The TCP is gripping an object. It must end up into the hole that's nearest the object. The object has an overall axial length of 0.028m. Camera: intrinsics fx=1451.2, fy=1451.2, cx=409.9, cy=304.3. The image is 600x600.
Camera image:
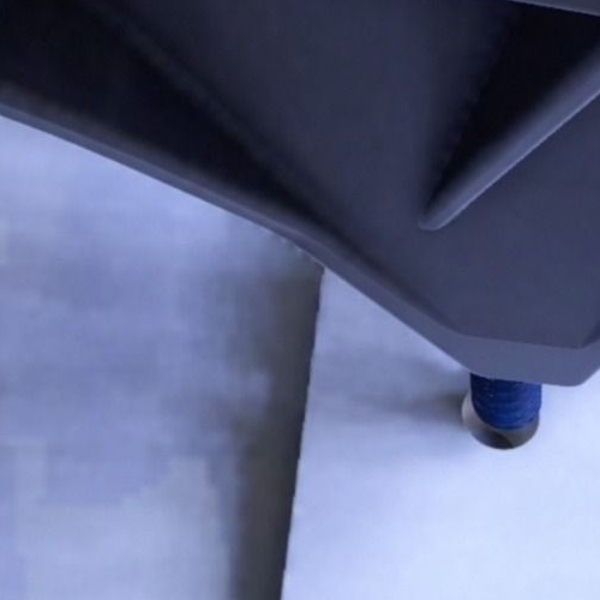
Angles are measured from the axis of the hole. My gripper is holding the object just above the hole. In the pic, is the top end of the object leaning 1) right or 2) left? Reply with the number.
2

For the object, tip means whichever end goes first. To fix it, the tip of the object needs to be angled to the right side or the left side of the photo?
It needs to be angled to the left side.

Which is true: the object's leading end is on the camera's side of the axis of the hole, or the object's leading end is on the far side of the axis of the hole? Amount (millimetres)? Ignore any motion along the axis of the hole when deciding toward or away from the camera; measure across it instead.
0 mm
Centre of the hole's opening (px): x=500, y=413
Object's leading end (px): x=506, y=400
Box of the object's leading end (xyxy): [471, 370, 541, 432]
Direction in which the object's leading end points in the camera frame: [0.07, 0.51, 0.86]
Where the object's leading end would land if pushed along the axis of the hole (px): x=502, y=412
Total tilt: 10.1°
